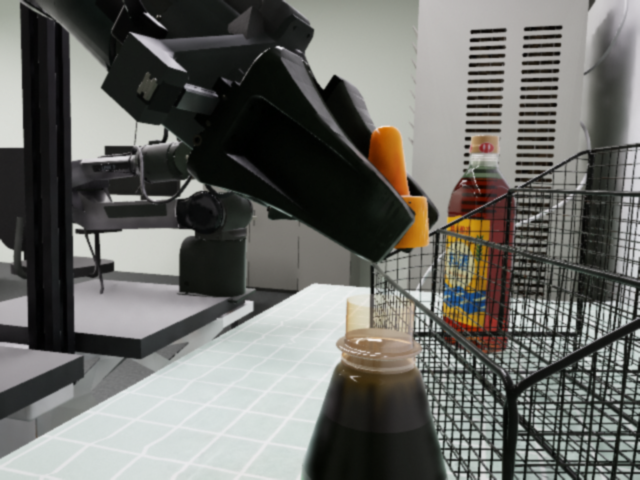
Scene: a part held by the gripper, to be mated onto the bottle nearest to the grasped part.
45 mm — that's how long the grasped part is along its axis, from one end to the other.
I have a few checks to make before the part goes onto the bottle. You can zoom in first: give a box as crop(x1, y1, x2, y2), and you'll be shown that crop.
crop(190, 60, 500, 370)
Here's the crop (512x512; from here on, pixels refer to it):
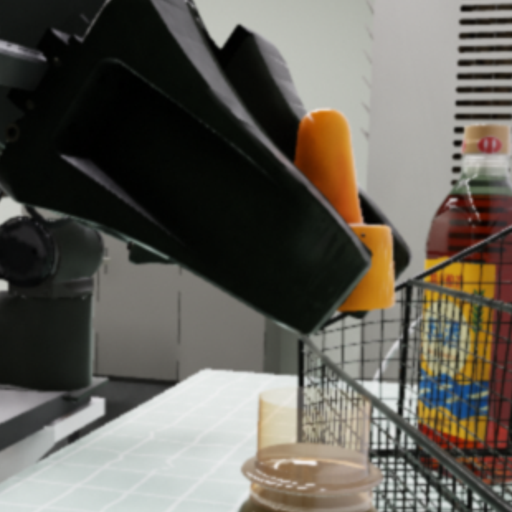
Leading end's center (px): (325, 305)
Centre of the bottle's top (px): (312, 457)
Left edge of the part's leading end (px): (256, 306)
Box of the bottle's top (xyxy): [255, 442, 370, 474]
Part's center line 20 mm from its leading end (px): (324, 218)
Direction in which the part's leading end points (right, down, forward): [0.01, 1.00, 0.06]
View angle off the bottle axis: 74.5 degrees
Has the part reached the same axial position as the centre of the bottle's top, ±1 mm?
No
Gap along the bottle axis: 34.2 mm
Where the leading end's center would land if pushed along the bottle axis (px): (319, 452)
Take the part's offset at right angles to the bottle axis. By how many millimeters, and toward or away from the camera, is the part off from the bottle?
5.1 mm away from the camera.
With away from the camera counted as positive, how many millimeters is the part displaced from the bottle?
5.1 mm
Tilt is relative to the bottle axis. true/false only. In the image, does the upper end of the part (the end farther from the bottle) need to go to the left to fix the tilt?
false
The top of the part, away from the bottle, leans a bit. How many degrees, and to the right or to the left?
2.5° to the left
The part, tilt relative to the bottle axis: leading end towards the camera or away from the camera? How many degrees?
1.5 degrees towards
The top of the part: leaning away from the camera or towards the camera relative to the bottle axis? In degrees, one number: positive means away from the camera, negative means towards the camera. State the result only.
+1.5
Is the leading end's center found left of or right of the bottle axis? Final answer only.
Right
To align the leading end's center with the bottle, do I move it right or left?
Left
